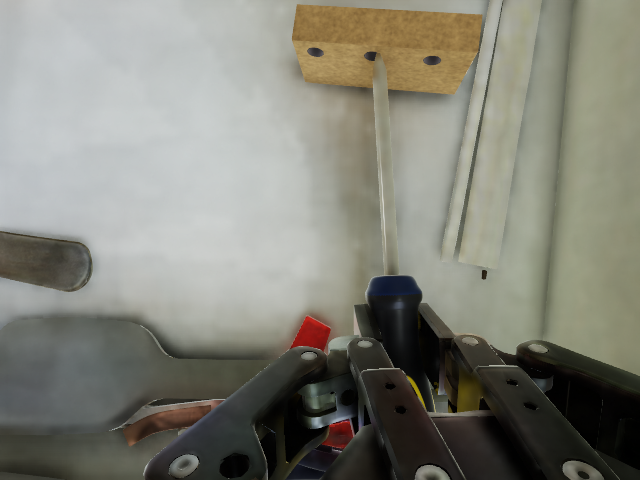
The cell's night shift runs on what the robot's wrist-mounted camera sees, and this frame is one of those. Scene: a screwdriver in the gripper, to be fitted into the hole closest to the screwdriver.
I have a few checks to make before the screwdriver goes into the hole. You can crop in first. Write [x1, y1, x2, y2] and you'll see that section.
[330, 30, 430, 130]
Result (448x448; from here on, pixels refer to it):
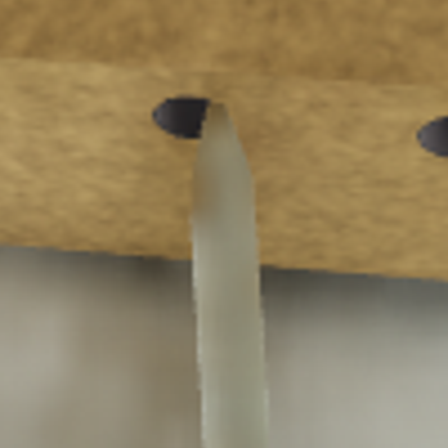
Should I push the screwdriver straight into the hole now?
No. Swing the screwdriver's rear end 10.8° to the left and 3.0° away from the viewer, pivoting on its leading end. Shift the screwdriver 2.4 mm to the left and 5.0 mm away from the viewer. Then push it straight in.
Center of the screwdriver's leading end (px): (216, 108)
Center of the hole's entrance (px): (191, 118)
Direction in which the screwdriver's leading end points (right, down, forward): [-0.05, -0.99, 0.11]
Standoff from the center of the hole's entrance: 1.6 mm
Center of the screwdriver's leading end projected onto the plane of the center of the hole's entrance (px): (218, 93)
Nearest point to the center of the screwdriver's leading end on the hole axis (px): (189, 132)
